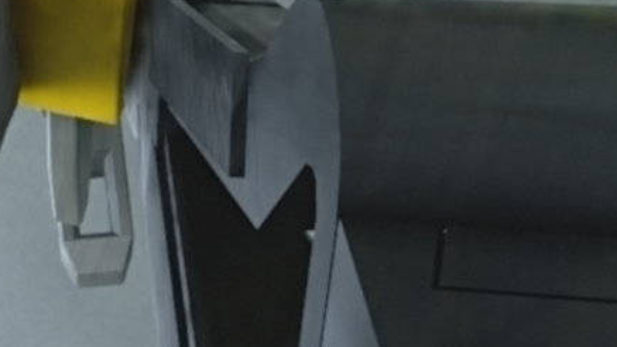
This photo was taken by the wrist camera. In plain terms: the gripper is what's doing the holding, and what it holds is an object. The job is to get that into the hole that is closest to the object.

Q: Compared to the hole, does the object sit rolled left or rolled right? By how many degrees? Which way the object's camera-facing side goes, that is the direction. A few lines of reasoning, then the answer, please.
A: Across its leading end, its midline runs from (57, 208) to (85, 214)
Matched to the hole, that would run from (56, 212) to (85, 210)
So it's rolled about 19° left
So: 19° left
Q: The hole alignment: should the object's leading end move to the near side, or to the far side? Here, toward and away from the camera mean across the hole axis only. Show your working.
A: Leading end at (71, 211), hole at (92, 193)
Gap along the axis ≈ 4.0 mm
Pushed straight in, it lands at (71, 221)
Its miss has a component of 28.0 px to the near side
Scale that way ≈ 7.83 px/mm
Offset = 28.0 / 7.83 = 3.6 mm
So: far side
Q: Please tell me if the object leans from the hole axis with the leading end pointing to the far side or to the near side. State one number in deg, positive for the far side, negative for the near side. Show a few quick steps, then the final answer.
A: If it were straight, the object would be seen about 18° from end-on
It's seen about 31° from end-on
Its back end leans 31 - 18 = 13° to the far side, so its leading end points to the near side
So: -13
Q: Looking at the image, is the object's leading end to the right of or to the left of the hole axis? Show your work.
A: Leading end at (71, 211), hole at (92, 193)
Gap along the axis ≈ 4.0 mm
Pushed straight in, it lands at (71, 221)
Its miss has a component of 21.6 px left
Scale that way ≈ 8.13 px/mm
Offset = 21.6 / 8.13 = 2.7 mm
So: left
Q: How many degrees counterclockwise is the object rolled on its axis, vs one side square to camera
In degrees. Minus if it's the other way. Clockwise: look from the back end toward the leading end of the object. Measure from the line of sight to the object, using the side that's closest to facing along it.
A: -14
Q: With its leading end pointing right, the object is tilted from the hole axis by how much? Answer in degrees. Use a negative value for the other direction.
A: -1
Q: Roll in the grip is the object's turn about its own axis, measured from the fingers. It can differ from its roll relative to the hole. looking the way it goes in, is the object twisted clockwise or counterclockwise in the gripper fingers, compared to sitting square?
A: clockwise
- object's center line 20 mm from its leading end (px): (71, 115)
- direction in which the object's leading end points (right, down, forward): [0.01, 0.65, 0.76]
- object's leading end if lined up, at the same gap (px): (93, 182)
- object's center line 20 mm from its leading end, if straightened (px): (69, 152)
